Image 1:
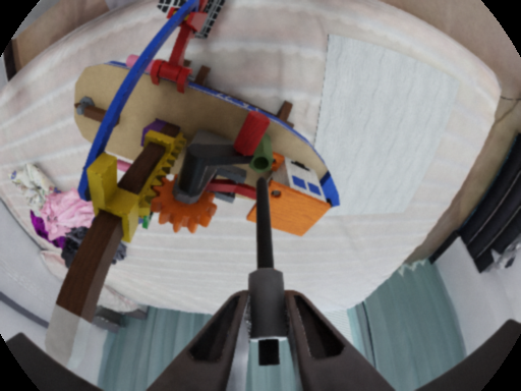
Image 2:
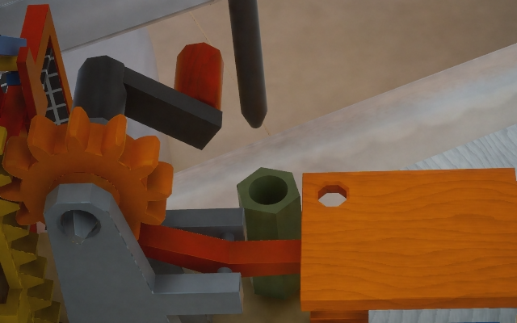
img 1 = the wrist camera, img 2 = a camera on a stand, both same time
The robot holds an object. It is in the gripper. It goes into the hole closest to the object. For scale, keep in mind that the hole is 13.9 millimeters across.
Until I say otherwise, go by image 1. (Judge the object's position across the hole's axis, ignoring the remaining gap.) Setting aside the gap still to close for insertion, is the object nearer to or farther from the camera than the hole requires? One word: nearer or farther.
nearer
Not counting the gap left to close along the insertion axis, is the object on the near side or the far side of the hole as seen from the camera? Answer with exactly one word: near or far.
near
